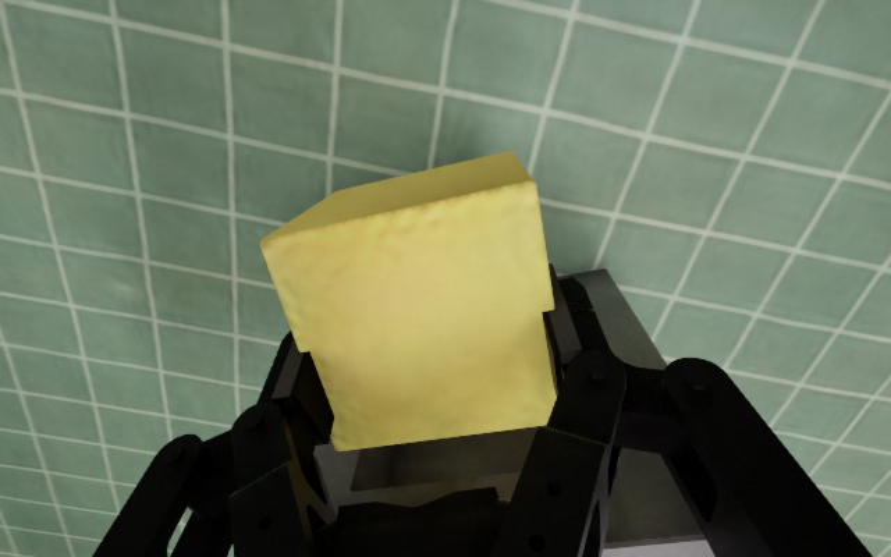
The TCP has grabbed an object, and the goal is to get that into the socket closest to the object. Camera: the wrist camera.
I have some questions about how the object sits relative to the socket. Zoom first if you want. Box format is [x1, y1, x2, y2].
[190, 67, 680, 557]
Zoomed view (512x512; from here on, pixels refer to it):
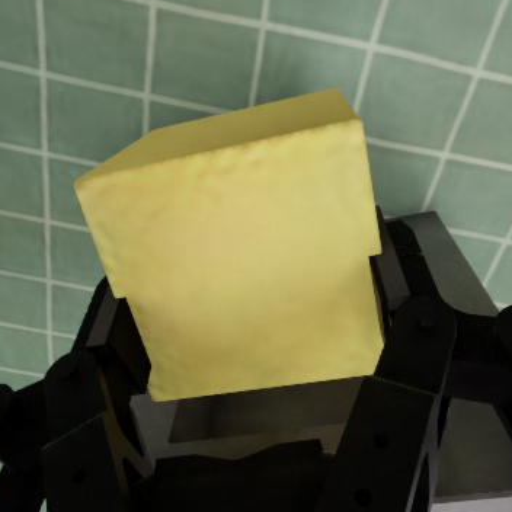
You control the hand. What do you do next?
Swing the object's back end 5.7° towards the camera, pivoting on its leading end. Move the object 1 mm away from the camera. Then slide it straight in.
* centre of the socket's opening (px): (283, 349)
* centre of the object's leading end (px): (276, 321)
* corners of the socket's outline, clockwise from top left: (203, 305), (370, 278), (407, 415), (167, 444)
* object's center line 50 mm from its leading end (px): (245, 187)
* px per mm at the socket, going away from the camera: 1.9
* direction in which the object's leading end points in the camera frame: [0.21, 0.91, 0.35]
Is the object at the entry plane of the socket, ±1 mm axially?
no
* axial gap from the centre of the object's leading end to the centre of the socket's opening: 14 mm
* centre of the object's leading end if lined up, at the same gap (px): (276, 320)
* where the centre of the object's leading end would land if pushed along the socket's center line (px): (284, 350)
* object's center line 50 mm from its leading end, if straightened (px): (242, 194)
